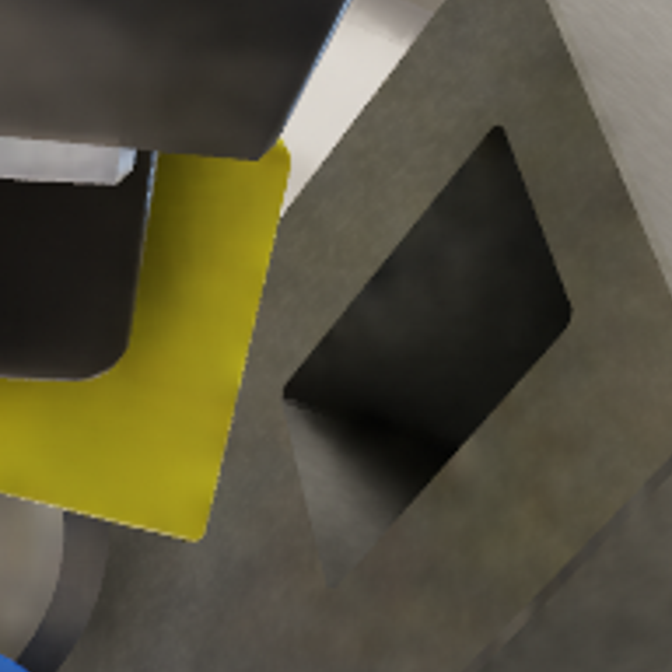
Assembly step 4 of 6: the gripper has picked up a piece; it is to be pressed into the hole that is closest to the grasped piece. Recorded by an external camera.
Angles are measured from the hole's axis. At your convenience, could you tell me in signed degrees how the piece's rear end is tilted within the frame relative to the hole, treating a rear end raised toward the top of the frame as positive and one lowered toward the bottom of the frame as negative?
-12°
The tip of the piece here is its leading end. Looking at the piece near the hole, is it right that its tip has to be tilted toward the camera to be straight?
No
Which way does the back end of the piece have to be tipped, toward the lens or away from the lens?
Toward the lens
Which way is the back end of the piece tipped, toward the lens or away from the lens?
Away from the lens
